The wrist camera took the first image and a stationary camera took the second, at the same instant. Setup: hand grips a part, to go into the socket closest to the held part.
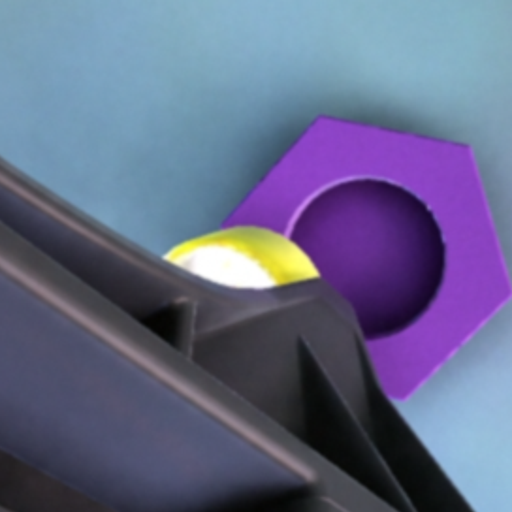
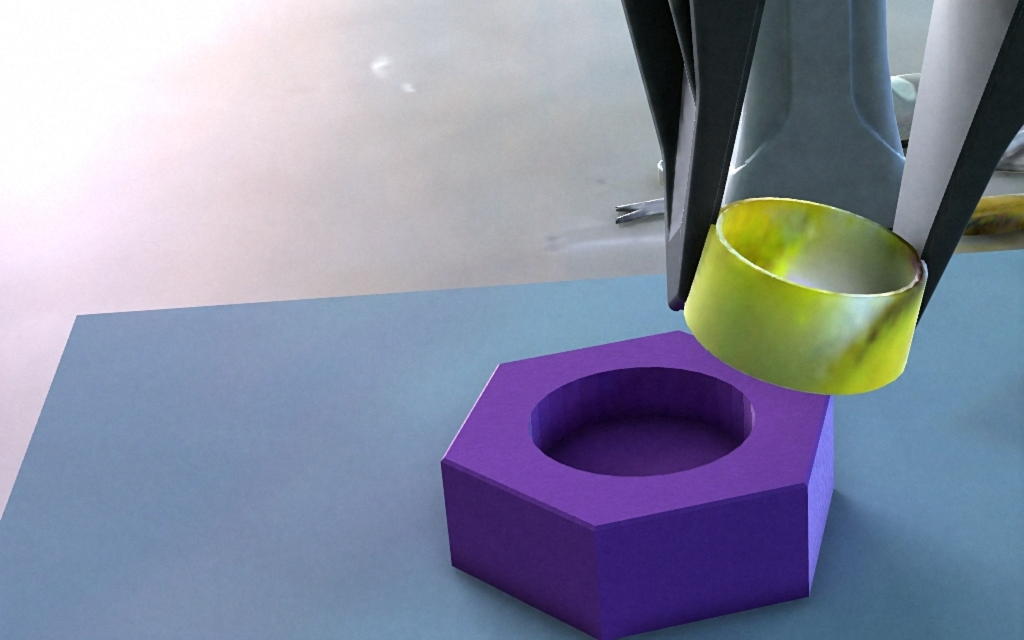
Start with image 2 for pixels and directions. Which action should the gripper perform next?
Swing the part's rear end 15° left, pivoting on its leading end. Shift the part 27 mm left and 1 mm away from the camera. Then guide it straight in.
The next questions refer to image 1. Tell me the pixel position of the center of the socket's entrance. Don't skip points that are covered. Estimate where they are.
(361, 258)
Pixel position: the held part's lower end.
(251, 309)
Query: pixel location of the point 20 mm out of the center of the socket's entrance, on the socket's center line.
(356, 261)
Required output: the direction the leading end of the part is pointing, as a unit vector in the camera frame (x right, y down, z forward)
[0.42, -0.17, 0.89]
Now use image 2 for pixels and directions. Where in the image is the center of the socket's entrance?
(641, 418)
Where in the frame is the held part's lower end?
(793, 338)
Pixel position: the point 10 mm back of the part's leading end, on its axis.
(807, 286)
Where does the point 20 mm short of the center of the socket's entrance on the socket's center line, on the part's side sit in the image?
(635, 316)
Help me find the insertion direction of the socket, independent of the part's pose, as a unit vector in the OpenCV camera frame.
[0.08, 0.90, 0.43]
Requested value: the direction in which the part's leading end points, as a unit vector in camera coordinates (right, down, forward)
[-0.17, 0.87, 0.47]
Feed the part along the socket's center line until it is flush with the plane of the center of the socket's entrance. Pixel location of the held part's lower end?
(794, 417)
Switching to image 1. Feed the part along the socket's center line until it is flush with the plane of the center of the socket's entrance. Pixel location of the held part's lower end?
(263, 303)
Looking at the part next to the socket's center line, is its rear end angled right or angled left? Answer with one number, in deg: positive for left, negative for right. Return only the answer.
14
